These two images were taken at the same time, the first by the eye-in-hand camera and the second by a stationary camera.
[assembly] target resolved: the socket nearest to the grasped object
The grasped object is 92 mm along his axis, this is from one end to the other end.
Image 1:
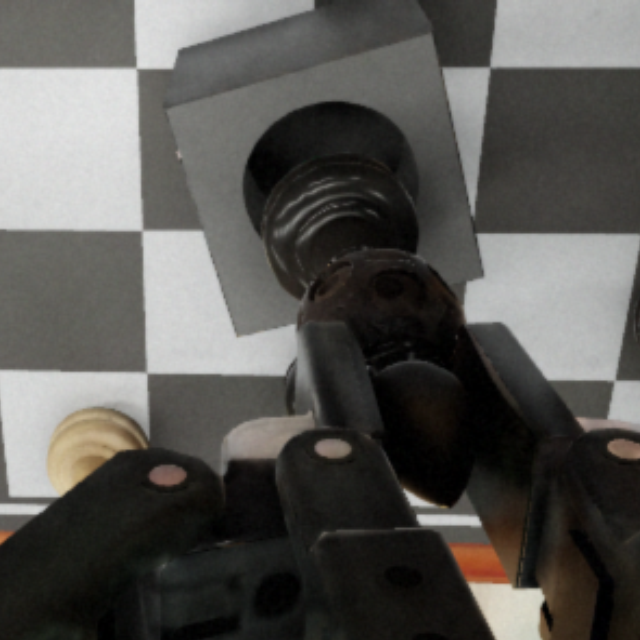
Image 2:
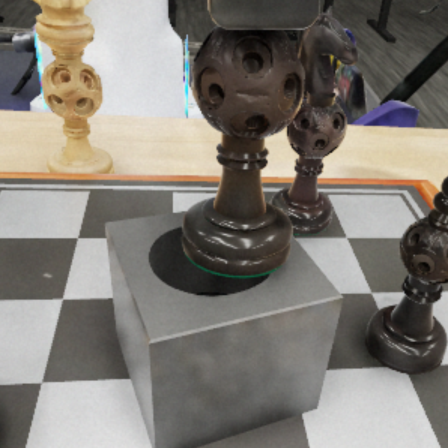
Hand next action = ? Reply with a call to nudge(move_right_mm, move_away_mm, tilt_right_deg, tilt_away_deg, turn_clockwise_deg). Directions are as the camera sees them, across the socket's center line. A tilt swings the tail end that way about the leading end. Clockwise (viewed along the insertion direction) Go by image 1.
nudge(0.4, -6.5, -5, -3, 0)
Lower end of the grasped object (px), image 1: (333, 221)
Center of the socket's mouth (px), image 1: (330, 188)
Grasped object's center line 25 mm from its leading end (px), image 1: (355, 278)
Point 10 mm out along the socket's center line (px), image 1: (333, 207)
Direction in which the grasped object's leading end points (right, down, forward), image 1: [-0.03, -0.49, 0.87]
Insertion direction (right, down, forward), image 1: [0.07, -0.47, 0.88]
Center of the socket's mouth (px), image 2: (212, 255)
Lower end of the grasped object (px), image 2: (235, 251)
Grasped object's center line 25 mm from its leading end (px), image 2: (243, 166)
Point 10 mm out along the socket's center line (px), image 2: (213, 225)
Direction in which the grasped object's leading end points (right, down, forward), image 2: [-0.11, 0.85, 0.52]
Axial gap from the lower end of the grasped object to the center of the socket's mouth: 1 mm
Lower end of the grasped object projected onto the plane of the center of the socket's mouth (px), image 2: (235, 254)
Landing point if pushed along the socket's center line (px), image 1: (333, 220)
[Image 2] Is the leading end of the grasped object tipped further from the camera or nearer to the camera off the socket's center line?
Nearer
